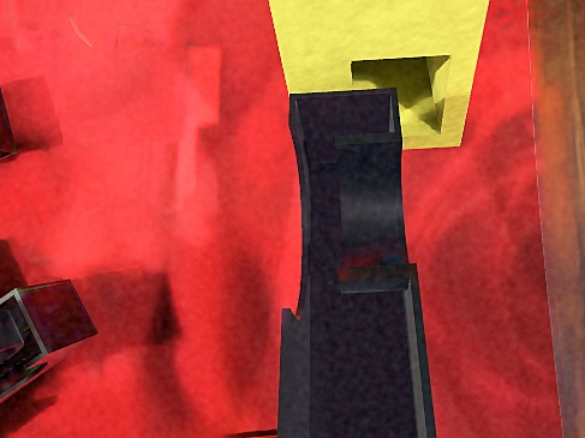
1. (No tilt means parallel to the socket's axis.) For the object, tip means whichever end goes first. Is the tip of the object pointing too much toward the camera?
Yes

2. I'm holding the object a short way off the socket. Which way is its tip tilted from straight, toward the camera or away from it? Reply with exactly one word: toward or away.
toward

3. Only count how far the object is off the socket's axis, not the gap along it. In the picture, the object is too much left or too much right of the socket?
Too much left

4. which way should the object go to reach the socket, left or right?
right

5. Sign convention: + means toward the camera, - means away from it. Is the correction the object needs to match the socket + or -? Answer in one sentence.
The correction is -.
